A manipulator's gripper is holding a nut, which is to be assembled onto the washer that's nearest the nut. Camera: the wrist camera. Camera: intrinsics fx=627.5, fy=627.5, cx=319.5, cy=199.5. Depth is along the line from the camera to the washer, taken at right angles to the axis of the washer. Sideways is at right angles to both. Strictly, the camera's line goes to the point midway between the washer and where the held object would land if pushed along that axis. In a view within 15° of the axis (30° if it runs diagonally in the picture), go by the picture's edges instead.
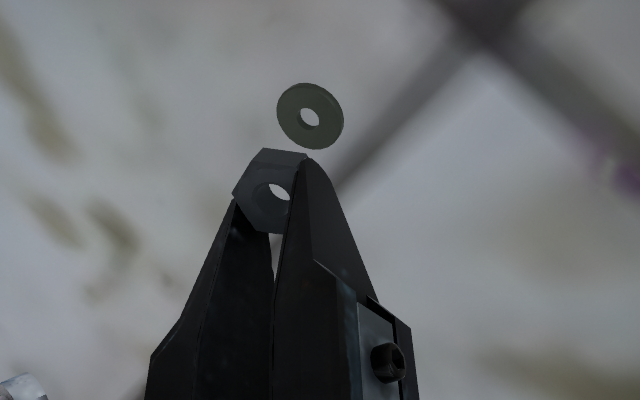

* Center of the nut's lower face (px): [286, 183]
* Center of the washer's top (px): [307, 119]
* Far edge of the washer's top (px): [290, 140]
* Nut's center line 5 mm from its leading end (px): [277, 194]
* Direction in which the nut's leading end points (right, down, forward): [0.28, -0.46, 0.85]
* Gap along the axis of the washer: 22.0 mm
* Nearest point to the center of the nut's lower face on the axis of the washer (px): [263, 169]
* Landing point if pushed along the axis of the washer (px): [327, 131]

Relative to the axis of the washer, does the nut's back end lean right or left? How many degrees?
Right, 1°

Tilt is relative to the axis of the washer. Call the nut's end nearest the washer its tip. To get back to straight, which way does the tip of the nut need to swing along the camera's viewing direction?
Toward the camera

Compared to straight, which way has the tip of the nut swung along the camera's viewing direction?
Away from the camera
